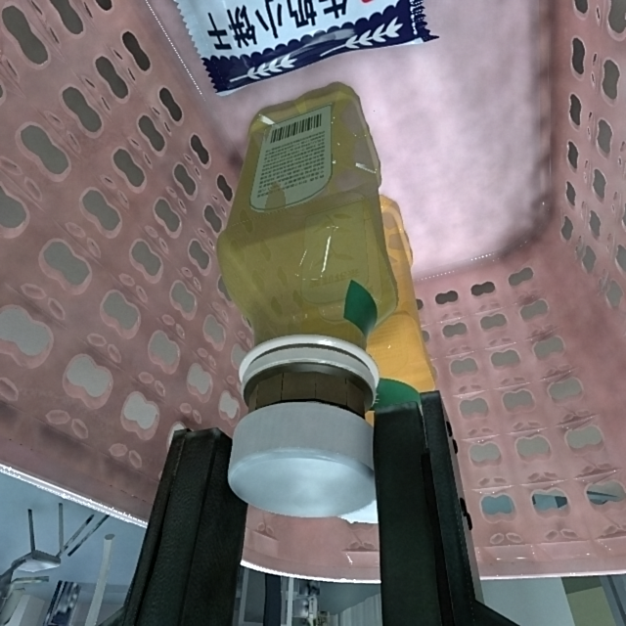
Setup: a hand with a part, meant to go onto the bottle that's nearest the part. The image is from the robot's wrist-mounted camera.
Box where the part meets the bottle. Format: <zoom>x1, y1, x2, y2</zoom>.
<zoom>190, 310, 430, 550</zoom>
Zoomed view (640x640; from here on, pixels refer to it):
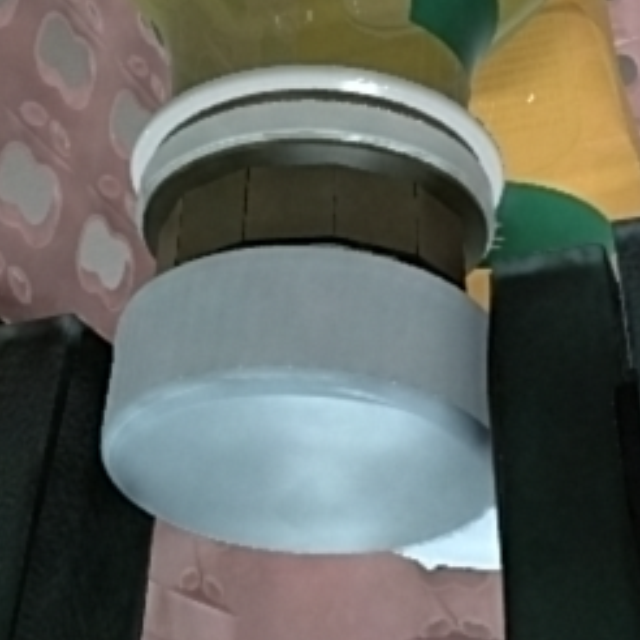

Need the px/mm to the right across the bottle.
9.6

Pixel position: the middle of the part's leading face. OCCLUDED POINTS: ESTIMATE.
[311, 353]

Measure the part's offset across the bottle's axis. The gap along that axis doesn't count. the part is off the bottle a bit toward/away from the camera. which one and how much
toward, 1.7 mm

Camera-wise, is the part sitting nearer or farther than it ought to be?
nearer

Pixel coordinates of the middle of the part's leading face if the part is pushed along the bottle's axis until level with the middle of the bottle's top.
[312, 308]

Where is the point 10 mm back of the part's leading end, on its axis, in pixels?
[304, 451]

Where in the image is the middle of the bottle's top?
[312, 315]

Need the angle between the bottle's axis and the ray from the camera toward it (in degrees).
65

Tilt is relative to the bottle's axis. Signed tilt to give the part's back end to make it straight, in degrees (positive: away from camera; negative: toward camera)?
+5°

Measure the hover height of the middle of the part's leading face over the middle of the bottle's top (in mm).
4.9

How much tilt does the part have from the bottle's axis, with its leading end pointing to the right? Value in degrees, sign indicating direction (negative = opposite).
+2

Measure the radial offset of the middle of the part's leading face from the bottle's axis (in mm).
1.7
